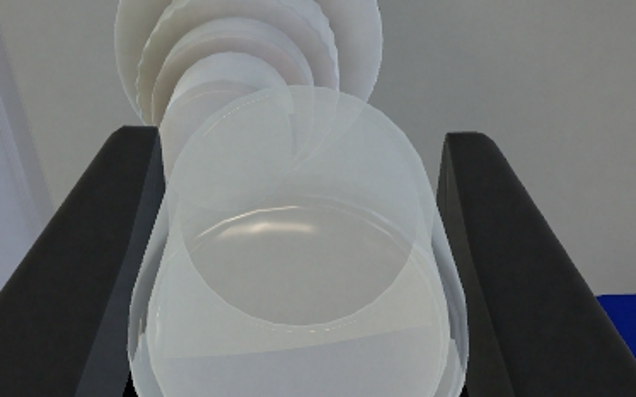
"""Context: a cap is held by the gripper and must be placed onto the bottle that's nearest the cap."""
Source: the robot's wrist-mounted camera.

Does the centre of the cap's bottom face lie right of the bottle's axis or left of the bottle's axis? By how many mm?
7.4 mm right
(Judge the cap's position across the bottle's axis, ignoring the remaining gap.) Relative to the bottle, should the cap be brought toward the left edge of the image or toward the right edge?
It should be brought toward the left edge.
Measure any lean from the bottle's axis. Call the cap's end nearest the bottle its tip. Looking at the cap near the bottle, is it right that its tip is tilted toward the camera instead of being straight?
No
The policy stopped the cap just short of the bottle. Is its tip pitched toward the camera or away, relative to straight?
Its tip is pitched away from the camera.
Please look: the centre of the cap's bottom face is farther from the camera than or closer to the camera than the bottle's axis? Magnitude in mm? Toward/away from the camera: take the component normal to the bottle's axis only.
3.4 mm closer
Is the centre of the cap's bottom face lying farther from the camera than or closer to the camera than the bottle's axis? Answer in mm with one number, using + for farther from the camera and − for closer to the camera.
-3.4
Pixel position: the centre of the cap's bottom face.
x=298, y=212
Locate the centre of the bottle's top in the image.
x=223, y=149
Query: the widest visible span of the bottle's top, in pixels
137
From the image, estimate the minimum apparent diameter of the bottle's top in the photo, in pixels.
129
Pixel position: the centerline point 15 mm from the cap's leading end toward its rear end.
x=297, y=282
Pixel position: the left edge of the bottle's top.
x=155, y=140
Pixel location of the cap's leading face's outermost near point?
x=317, y=84
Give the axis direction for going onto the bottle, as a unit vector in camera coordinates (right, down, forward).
[0.06, -0.28, 0.96]
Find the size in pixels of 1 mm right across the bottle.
10.1
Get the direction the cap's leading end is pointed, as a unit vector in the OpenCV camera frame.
[0.05, -0.25, 0.97]
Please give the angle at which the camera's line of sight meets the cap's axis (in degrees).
19
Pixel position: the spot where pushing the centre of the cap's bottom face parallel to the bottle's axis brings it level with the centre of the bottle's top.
x=301, y=127
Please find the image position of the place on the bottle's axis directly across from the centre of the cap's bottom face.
x=203, y=239
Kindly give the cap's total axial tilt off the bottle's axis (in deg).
2
